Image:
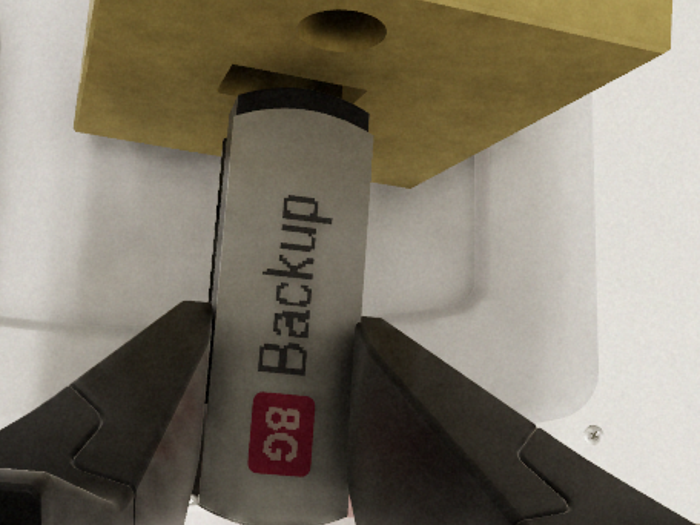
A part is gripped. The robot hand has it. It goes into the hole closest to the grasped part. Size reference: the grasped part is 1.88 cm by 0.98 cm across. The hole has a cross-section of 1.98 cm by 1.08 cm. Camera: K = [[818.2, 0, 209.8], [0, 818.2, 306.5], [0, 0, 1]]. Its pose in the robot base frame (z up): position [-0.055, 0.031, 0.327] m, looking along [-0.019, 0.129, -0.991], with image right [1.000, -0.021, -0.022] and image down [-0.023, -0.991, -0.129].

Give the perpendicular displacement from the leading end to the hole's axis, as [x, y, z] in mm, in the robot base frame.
[-1.2, 0.1, -5.5]
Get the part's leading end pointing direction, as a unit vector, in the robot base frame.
[0.11, 0.99, -0.01]
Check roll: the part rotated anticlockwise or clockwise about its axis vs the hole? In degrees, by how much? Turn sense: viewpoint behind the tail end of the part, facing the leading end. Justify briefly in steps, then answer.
Across its leading end, its midline runs from [246, 91] to [351, 106]
Matched to the hole, that would run from [247, 89] to [349, 107]
So it's rolled about 4° anticlockwise
Final answer: anticlockwise, 4°
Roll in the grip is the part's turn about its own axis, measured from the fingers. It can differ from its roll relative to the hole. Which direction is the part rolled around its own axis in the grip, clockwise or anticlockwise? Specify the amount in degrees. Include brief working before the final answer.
Across its leading end, its midline runs from [246, 91] to [351, 106]
Square in the fingers, that would run from [245, 93] to [352, 103]
So it's rolled about 7° clockwise
Final answer: clockwise, 7°
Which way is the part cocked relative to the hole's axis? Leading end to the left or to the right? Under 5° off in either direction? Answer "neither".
neither
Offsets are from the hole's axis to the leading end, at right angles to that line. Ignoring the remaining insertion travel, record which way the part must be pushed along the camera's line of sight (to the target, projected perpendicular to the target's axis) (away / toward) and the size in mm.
Away, 5.5 mm
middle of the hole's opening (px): [289, 91]
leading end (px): [299, 98]
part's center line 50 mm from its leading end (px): [269, 468]
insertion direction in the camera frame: [0.10, -0.99, 0.13]
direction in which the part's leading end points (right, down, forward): [0.09, -0.99, 0.13]
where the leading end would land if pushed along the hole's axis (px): [301, 76]
